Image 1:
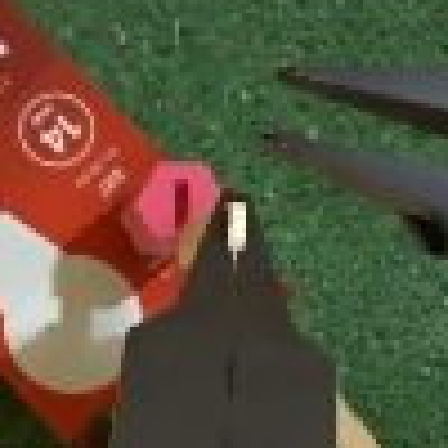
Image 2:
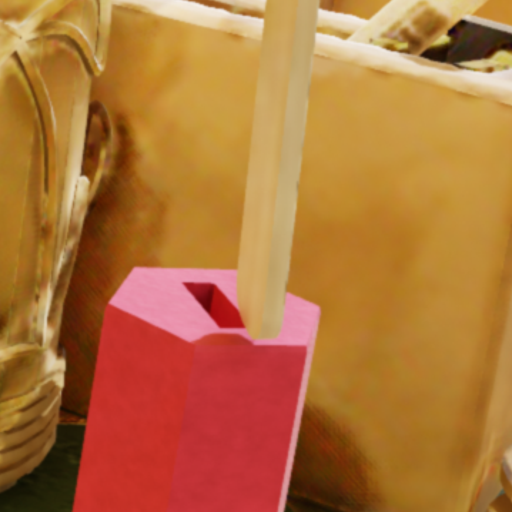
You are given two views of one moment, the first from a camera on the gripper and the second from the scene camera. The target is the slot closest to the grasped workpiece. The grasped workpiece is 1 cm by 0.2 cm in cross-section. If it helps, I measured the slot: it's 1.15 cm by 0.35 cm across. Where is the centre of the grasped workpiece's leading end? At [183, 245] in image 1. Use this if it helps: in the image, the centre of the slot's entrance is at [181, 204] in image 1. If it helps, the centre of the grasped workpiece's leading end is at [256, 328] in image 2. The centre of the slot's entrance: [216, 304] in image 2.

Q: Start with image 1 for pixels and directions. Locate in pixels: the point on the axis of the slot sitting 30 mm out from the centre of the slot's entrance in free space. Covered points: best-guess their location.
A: [202, 191]
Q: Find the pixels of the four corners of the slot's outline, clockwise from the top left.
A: [174, 180], [188, 179], [189, 228], [174, 228]
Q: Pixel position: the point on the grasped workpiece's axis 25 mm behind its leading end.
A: [190, 244]
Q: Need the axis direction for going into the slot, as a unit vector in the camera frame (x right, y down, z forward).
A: [-0.05, 0.01, 1.00]
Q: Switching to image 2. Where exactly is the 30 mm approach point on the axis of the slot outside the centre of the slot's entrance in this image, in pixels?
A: [268, 7]
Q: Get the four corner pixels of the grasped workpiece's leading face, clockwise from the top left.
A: [235, 307], [255, 307], [278, 349], [257, 350]
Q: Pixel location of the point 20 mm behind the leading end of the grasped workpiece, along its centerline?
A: [278, 123]
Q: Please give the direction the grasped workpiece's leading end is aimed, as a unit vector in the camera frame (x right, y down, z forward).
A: [-0.11, 0.96, 0.25]
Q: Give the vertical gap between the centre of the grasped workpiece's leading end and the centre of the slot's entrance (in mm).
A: 1.8
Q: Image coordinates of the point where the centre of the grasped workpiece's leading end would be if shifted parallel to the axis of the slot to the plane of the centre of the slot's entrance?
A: [253, 346]
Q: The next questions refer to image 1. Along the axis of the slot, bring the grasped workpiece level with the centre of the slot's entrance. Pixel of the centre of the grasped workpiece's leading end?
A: [182, 245]
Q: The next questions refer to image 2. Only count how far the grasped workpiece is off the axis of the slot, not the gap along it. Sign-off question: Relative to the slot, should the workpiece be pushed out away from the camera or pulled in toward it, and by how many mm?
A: Out away from the camera, 9.0 mm
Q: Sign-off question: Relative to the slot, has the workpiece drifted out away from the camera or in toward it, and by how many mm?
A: In toward the camera, 9.0 mm
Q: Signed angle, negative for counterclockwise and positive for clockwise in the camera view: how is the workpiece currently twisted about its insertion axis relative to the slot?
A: 7°
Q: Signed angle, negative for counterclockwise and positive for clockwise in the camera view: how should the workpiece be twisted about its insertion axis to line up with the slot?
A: -7°
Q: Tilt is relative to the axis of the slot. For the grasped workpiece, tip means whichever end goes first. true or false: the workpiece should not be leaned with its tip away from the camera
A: true
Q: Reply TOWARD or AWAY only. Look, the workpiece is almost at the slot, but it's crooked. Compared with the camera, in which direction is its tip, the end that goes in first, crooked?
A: AWAY
